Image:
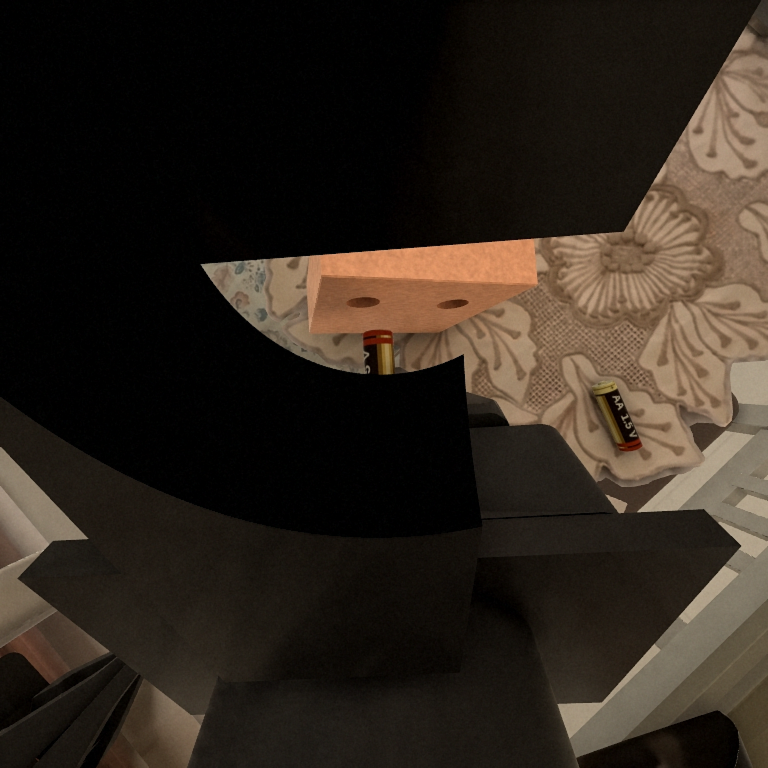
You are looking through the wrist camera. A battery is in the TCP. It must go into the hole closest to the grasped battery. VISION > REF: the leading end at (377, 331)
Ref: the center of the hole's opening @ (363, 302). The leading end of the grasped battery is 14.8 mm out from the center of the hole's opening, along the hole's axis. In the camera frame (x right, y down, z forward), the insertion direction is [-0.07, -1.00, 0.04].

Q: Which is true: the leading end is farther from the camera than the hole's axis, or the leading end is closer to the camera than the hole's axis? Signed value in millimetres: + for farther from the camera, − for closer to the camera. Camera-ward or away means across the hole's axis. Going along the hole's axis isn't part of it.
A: -3

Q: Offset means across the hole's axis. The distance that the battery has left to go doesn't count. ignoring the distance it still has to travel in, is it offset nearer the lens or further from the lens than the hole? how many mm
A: nearer the lens, 3 mm
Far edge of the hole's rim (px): (363, 307)
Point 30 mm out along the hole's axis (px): (367, 366)
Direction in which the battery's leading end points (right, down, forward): [-0.07, -1.00, 0.02]
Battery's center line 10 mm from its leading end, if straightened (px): (378, 353)
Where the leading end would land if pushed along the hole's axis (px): (375, 300)
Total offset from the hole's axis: 6 mm
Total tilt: 1°
